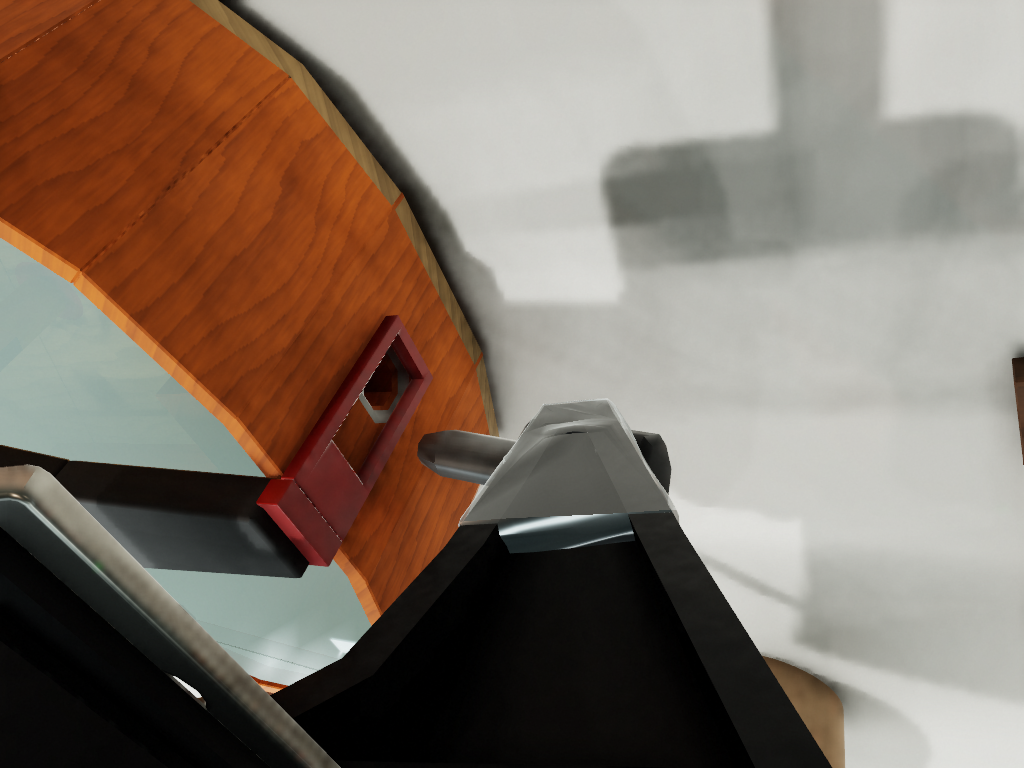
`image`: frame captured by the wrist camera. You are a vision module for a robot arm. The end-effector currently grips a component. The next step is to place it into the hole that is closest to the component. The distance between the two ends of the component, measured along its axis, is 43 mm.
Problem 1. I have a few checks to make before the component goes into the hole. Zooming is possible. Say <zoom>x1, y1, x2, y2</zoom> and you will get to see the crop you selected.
<zoom>220, 270, 580, 630</zoom>
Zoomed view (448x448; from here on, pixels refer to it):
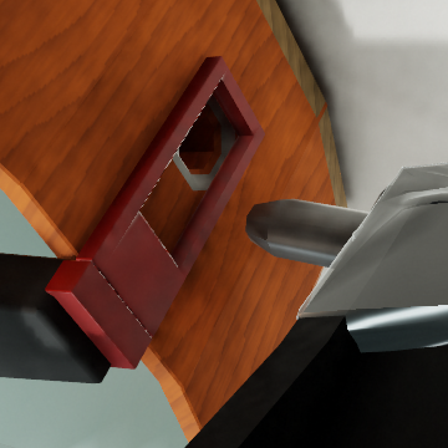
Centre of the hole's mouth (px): [200, 171]
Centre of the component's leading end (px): [255, 221]
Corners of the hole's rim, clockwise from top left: [220, 86], [249, 136], [179, 263], [142, 212]
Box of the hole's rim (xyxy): [142, 86, 249, 263]
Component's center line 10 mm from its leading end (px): [314, 233]
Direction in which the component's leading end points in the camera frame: [-0.87, -0.12, 0.48]
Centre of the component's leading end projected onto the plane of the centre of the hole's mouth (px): [227, 221]

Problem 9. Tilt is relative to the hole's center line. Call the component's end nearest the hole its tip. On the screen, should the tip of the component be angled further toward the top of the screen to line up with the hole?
No

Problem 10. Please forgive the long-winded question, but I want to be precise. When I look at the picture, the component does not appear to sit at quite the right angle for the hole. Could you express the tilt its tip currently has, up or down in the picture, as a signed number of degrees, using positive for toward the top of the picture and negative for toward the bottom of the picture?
+9°

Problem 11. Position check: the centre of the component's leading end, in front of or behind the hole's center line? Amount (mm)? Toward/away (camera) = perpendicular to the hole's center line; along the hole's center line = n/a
Behind, 6 mm

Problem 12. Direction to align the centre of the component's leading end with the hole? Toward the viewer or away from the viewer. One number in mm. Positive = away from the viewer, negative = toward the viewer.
-6

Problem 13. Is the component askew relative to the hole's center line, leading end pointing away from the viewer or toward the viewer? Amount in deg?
Away, 1°
